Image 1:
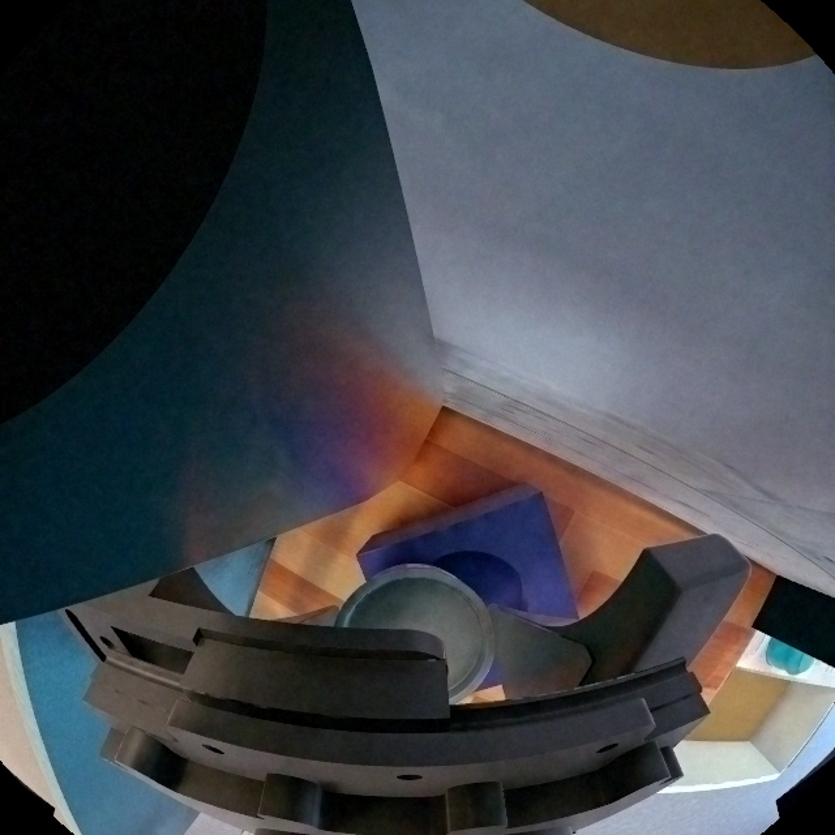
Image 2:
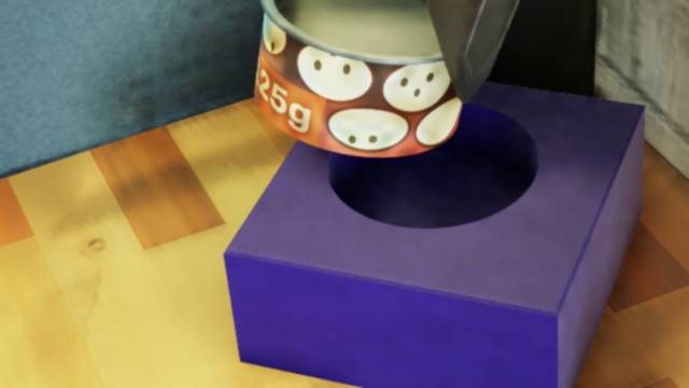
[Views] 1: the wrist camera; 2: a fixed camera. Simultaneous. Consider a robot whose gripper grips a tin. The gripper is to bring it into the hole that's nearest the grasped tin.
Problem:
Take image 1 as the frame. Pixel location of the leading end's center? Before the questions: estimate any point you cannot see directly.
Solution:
[414, 624]
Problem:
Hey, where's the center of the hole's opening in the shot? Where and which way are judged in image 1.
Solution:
[467, 608]
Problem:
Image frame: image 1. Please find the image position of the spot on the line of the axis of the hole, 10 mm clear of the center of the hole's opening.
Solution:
[467, 617]
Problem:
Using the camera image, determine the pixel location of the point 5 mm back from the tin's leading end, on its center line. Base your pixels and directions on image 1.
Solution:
[414, 627]
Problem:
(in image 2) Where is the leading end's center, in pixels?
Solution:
[356, 103]
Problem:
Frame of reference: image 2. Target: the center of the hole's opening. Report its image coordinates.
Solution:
[432, 161]
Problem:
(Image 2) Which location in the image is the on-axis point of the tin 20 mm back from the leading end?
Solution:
[366, 44]
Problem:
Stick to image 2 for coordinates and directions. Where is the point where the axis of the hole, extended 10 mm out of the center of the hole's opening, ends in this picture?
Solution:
[430, 134]
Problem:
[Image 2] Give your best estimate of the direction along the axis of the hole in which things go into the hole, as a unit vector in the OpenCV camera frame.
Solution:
[0.08, 0.79, 0.61]
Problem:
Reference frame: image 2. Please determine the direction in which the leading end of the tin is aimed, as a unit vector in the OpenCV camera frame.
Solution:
[-0.14, 0.84, 0.53]
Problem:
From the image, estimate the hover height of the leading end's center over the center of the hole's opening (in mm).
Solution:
13
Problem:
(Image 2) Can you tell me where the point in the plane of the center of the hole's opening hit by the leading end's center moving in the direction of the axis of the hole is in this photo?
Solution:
[359, 138]
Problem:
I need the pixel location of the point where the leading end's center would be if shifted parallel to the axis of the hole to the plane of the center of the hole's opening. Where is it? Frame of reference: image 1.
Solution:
[416, 613]
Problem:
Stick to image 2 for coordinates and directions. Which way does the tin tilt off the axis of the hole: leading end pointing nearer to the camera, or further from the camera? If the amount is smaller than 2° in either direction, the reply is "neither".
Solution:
nearer
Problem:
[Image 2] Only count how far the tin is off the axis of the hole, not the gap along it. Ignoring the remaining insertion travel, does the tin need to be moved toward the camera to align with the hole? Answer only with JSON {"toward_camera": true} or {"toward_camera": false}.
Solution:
{"toward_camera": true}
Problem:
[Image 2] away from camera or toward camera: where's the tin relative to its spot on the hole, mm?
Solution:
away from camera, 15 mm
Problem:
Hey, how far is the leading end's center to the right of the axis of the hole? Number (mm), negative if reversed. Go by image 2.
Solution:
-21
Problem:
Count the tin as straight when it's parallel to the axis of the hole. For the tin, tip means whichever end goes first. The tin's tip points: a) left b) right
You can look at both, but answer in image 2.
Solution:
a
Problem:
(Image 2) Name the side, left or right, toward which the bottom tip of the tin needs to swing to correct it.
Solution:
right
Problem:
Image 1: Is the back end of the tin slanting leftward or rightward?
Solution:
It slants rightward.
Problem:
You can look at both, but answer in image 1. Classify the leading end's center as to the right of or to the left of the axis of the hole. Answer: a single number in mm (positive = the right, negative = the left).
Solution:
-25
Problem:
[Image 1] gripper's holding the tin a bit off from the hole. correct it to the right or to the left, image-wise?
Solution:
to the right
